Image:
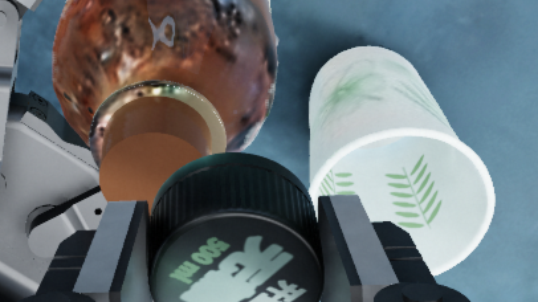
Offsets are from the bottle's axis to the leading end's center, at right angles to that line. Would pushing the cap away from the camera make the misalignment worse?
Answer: No

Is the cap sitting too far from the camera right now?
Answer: No

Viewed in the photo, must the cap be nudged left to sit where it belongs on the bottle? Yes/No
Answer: Yes

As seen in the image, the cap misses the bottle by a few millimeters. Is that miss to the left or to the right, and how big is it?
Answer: To the right, 16.5 mm

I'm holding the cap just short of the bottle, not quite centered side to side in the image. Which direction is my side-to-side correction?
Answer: Leftward.
